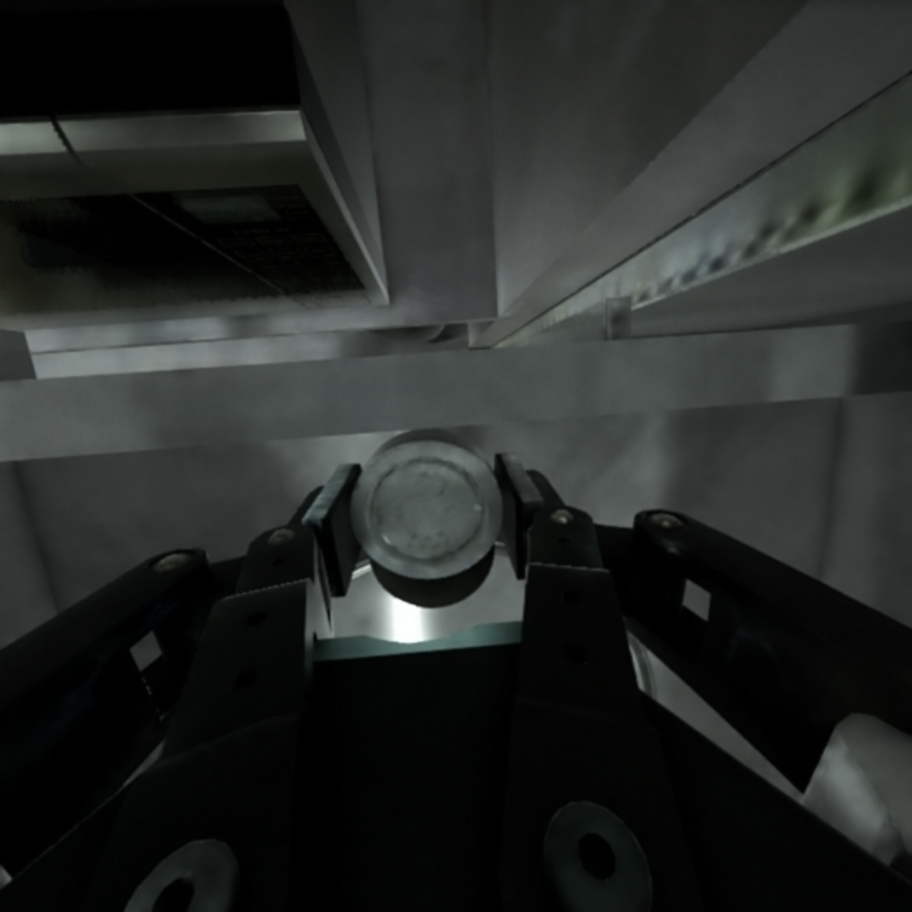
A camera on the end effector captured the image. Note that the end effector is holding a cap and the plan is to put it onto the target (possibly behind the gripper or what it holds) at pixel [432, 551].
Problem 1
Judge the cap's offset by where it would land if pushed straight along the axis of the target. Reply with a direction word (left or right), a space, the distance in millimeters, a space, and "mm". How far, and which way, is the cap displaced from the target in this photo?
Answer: left 1 mm
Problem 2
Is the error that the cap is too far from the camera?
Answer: No
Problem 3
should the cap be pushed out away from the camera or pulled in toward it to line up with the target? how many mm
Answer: pushed out away from the camera, 20 mm
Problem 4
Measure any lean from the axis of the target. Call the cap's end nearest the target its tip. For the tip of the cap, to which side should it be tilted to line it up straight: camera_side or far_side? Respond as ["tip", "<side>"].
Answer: ["tip", "far_side"]
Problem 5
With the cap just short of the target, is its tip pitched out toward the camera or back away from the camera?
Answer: Out toward the camera
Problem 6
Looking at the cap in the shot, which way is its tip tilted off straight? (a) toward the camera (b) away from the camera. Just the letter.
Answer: a
